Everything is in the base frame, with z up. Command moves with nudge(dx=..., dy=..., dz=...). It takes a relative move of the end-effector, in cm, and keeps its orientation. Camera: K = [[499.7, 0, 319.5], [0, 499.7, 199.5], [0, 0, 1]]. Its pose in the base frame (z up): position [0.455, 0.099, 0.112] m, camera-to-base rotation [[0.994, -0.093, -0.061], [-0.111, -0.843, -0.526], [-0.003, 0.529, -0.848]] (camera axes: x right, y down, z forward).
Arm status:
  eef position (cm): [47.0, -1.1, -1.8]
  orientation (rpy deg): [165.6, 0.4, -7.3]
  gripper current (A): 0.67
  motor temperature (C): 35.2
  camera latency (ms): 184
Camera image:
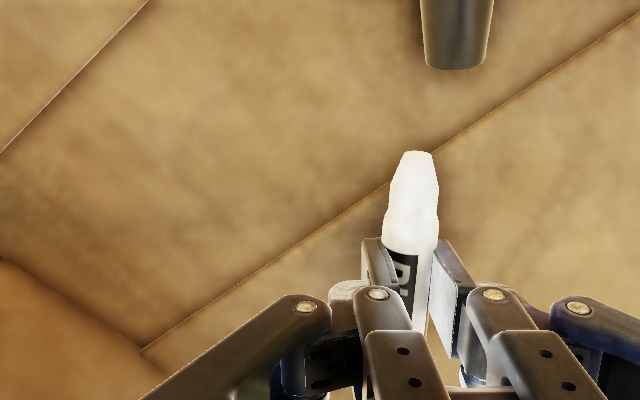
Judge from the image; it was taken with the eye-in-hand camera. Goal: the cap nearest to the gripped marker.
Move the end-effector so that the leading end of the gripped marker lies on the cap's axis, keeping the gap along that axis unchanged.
nudge(dx=1.0, dy=0.0, dz=-0.3)
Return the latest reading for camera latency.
184 ms
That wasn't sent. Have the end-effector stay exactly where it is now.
nudge(dx=0.0, dy=0.0, dz=0.0)
